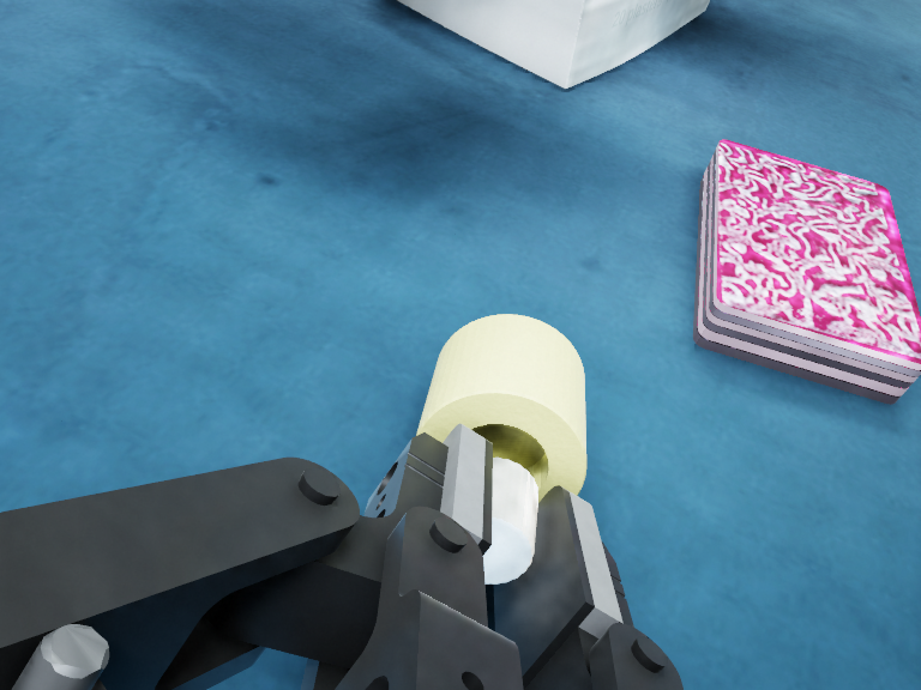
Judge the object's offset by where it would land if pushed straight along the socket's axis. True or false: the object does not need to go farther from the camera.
True
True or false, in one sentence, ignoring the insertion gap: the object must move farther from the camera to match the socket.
False, it must not move farther from the camera.
